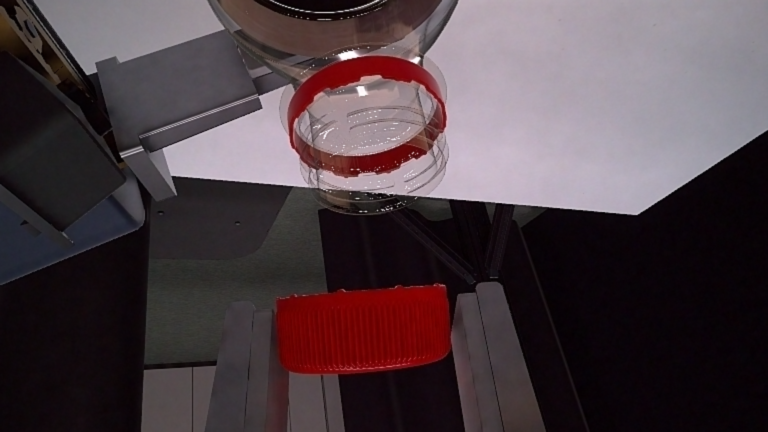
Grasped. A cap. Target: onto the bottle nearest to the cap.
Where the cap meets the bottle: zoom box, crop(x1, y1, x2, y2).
crop(140, 52, 520, 432)
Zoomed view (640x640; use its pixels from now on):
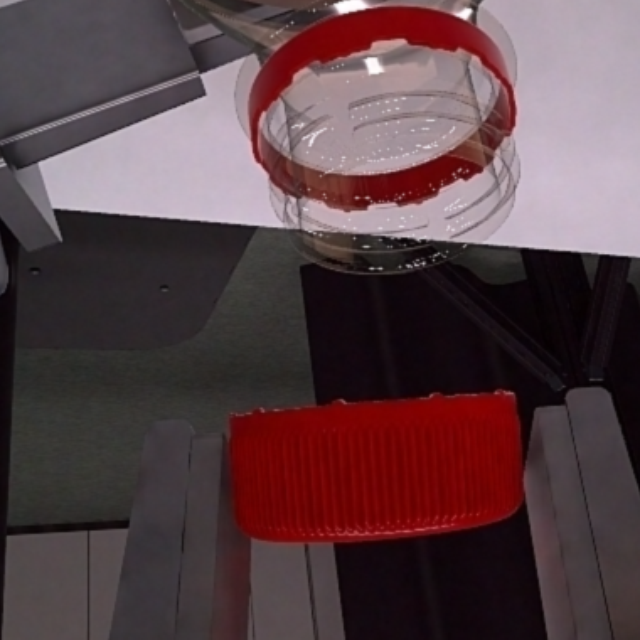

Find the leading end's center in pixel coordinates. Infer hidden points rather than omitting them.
[372, 401]

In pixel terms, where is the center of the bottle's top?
[401, 217]

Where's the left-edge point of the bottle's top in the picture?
[284, 237]

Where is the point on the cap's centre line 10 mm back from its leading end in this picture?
[380, 499]

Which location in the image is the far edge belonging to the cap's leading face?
[381, 404]

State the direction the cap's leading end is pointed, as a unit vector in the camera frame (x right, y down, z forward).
[-0.08, -0.98, 0.16]

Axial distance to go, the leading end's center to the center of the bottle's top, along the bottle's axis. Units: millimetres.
17 mm

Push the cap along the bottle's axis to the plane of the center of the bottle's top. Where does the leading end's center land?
[351, 261]

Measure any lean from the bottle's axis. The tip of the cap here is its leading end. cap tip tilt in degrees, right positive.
5

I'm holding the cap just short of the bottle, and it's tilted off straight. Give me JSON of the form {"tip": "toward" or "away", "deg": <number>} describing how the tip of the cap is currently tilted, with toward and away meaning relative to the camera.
{"tip": "toward", "deg": 19}

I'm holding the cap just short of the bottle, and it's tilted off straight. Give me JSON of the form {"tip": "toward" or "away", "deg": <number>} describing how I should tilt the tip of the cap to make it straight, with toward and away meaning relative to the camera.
{"tip": "away", "deg": 19}

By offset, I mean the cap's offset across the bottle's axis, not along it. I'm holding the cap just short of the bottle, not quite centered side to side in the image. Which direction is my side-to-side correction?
Rightward.

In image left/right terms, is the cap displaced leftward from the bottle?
Yes

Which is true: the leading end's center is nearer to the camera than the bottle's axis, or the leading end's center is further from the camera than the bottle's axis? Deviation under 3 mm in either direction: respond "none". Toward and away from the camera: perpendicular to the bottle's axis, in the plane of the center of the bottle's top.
Further

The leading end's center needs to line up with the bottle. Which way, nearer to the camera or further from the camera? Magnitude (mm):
Nearer, 7 mm

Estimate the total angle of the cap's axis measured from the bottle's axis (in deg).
20°
